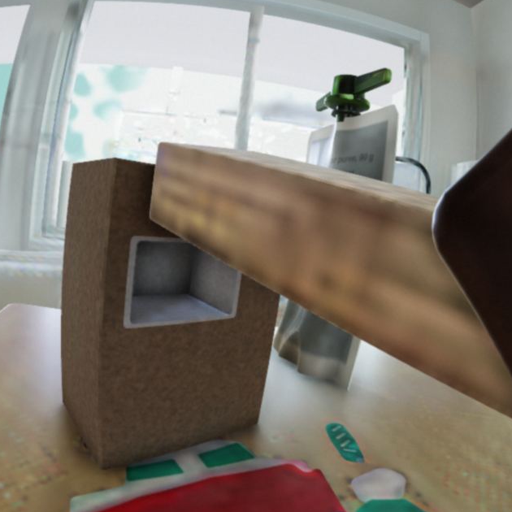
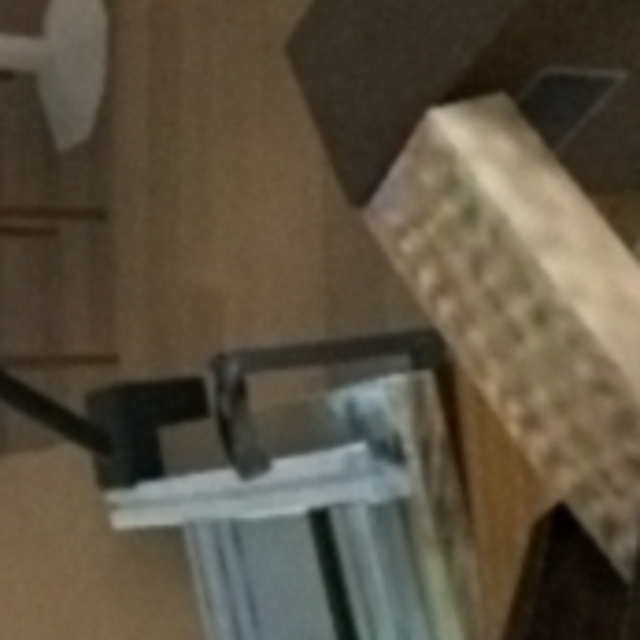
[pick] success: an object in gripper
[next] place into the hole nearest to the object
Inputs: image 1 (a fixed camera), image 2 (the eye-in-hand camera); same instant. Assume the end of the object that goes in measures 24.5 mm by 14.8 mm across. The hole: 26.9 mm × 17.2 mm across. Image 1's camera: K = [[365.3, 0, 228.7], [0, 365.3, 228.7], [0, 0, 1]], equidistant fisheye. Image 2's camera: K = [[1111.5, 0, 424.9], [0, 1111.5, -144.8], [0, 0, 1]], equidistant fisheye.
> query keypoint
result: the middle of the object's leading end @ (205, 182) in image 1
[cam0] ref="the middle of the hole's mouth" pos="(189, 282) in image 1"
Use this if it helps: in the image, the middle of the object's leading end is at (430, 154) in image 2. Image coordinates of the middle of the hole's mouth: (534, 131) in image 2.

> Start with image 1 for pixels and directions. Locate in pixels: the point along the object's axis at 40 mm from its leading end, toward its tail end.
(385, 247)
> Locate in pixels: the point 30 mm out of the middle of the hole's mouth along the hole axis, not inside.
(294, 327)
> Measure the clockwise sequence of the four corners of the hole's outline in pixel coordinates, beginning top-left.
(136, 240), (241, 245), (231, 314), (129, 324)
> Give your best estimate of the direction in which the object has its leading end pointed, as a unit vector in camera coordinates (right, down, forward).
[-0.63, -0.30, 0.72]
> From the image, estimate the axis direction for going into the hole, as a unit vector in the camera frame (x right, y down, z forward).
[-0.62, -0.13, 0.77]
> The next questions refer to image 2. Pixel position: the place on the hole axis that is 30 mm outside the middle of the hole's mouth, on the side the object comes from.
(624, 291)
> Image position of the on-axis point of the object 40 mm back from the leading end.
(597, 380)
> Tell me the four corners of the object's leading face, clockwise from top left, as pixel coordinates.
(427, 107), (505, 88), (434, 193), (358, 216)
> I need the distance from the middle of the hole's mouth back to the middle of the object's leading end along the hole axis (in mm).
3 mm
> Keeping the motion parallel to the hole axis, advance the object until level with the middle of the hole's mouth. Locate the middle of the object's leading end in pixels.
(421, 136)
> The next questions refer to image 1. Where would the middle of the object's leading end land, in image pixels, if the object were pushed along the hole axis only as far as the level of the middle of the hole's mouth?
(195, 181)
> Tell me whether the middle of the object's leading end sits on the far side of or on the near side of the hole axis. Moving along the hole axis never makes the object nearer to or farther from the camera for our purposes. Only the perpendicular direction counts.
near side
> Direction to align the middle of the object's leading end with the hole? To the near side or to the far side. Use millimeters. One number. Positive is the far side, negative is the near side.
5
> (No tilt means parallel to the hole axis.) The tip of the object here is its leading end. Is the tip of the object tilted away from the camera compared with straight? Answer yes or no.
no
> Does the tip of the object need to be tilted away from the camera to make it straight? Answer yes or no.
yes
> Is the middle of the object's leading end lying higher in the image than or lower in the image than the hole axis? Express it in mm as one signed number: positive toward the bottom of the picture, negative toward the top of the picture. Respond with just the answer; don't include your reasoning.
-21
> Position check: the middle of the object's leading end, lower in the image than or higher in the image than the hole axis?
higher
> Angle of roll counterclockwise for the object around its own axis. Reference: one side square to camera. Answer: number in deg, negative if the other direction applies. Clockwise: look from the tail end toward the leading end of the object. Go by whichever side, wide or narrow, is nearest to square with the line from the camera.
14
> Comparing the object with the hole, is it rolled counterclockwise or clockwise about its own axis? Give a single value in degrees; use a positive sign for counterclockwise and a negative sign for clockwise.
6
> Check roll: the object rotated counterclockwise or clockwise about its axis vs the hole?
counterclockwise
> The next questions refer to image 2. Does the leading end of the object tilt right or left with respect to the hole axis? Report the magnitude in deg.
left, 9 degrees
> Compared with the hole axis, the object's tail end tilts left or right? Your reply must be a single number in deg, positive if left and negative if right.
-9
